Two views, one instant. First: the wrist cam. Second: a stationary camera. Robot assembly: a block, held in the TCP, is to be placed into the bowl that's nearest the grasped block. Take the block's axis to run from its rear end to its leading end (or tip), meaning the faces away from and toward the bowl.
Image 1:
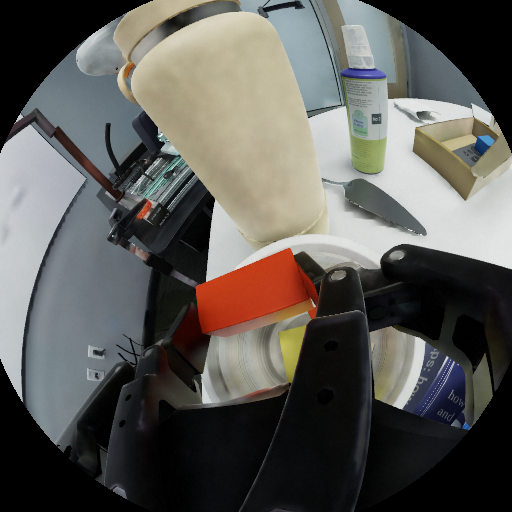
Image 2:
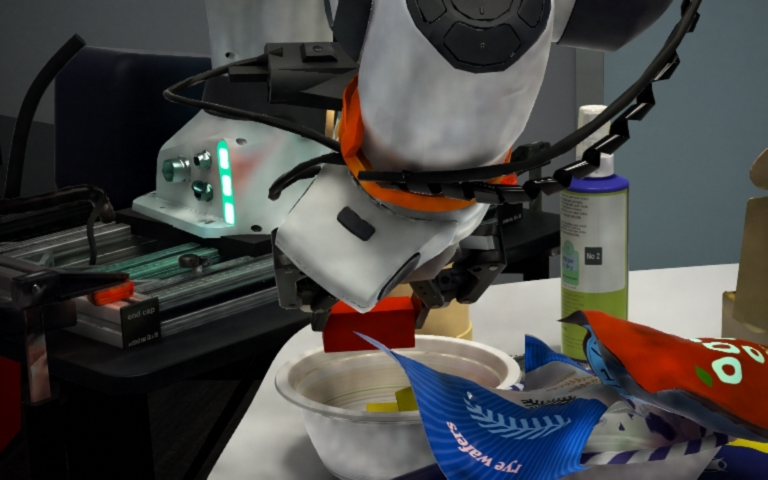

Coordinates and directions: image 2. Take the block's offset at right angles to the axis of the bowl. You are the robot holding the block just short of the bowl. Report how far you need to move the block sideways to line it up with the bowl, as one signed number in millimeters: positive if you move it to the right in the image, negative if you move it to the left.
+18.4 mm
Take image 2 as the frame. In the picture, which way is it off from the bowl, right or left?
left
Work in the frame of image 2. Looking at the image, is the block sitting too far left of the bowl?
Yes
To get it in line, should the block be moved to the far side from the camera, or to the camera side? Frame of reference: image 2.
To the camera side, 30.0 mm.
